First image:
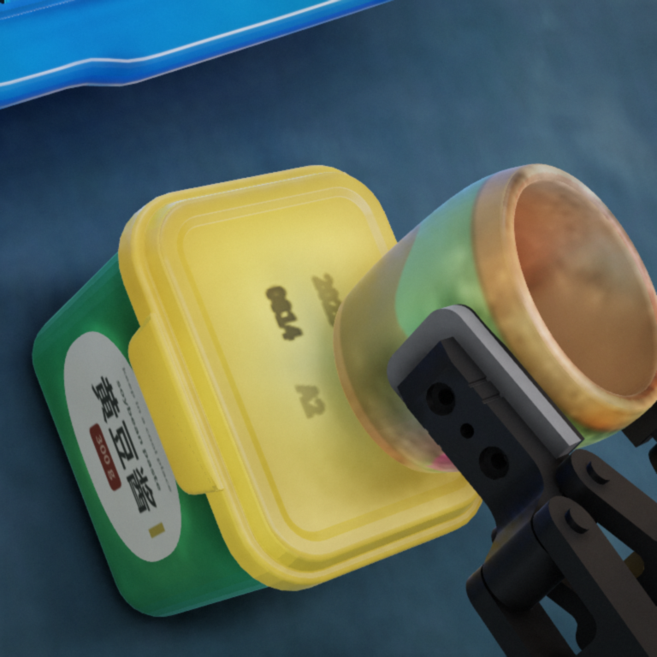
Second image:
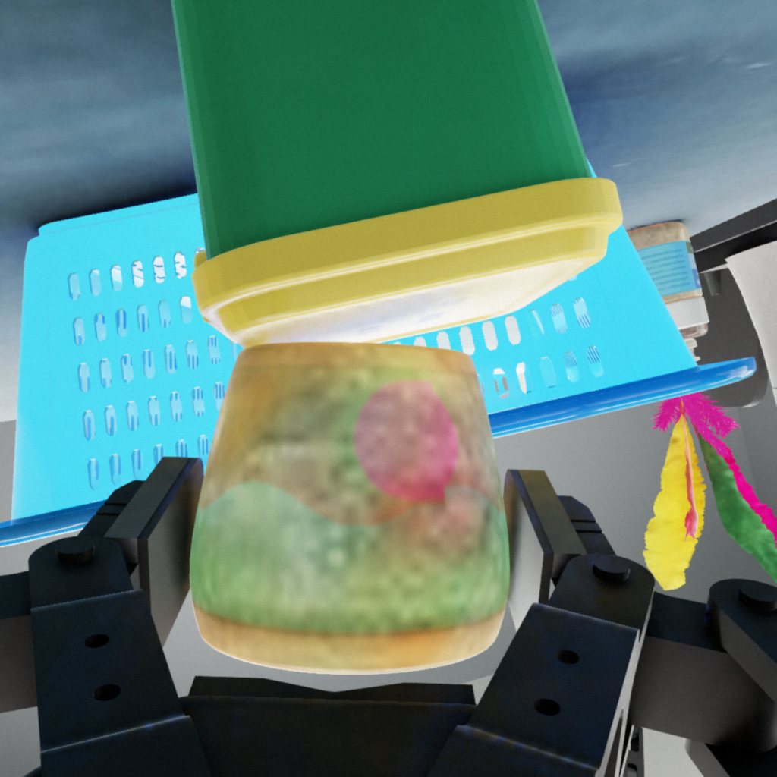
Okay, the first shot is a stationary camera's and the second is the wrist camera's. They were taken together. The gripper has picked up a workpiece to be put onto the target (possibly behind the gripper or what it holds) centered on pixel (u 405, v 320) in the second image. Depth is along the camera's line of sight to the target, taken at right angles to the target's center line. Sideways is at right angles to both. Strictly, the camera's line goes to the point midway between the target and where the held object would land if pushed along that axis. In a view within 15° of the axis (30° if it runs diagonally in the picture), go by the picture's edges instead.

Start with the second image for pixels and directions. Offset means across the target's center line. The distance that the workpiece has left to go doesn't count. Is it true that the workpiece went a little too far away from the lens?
No
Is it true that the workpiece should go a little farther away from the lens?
Yes
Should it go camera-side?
No.
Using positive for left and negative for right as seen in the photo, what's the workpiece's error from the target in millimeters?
+10.8 mm
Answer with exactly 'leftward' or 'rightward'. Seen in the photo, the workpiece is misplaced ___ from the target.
leftward
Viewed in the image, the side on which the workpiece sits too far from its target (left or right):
Left
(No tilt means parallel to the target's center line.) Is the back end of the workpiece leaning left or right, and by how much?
Left, 14°
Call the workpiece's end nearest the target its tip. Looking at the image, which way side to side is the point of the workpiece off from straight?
Right
